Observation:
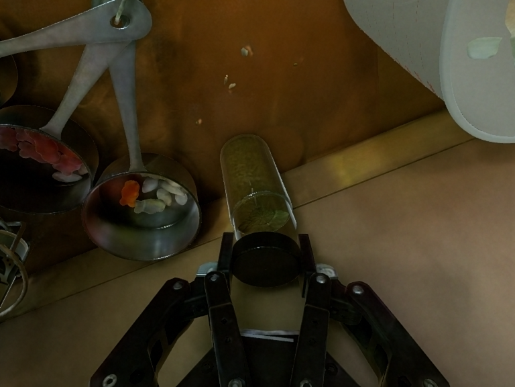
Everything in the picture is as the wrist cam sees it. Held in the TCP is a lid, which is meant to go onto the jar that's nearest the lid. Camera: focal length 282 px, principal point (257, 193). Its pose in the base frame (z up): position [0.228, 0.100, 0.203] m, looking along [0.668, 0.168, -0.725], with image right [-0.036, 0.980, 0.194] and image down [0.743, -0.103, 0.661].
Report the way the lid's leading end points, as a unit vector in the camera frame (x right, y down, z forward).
[0.01, -0.67, 0.74]
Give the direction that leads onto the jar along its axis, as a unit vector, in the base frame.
[0.00, 0.00, -1.00]
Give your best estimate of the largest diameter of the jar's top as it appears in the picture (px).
55 px
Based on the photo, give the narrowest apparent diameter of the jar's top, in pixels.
37 px
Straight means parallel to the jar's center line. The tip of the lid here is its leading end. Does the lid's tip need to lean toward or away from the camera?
It needs to lean toward the camera.
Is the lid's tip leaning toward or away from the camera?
It's leaning away from the camera.
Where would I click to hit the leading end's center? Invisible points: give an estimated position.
(265, 253)
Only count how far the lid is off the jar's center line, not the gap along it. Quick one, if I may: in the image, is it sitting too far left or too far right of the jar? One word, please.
left
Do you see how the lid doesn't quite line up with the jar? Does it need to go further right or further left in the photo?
It needs to go further right.
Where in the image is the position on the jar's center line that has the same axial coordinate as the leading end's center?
(268, 239)
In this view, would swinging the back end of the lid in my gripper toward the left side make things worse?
Yes
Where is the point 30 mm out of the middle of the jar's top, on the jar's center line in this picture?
(272, 253)
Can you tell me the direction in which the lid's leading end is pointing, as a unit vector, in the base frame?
[0.00, 0.21, -0.98]
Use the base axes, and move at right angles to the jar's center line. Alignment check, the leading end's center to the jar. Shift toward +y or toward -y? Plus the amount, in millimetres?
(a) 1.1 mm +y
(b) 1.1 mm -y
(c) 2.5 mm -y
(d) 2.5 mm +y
a
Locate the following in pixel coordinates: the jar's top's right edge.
(289, 210)
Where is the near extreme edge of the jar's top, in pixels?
(257, 198)
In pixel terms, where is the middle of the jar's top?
(262, 217)
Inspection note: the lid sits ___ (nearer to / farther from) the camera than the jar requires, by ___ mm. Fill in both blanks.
Farther from, 13.6 mm
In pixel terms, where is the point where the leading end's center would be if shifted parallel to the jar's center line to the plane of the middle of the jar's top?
(259, 231)
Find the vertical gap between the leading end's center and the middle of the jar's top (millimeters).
19.1 mm
